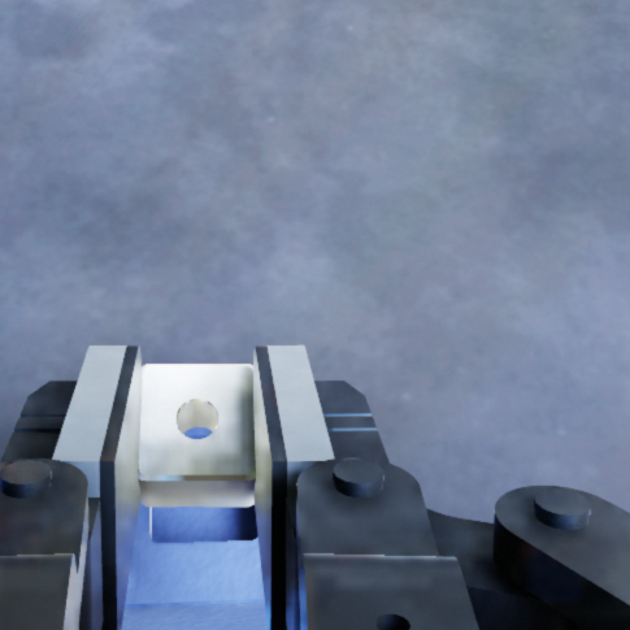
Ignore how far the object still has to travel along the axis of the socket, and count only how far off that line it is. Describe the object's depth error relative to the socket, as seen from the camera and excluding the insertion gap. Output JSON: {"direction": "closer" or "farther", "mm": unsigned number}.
{"direction": "closer", "mm": 2.9}

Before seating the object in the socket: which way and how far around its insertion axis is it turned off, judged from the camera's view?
clockwise 2°
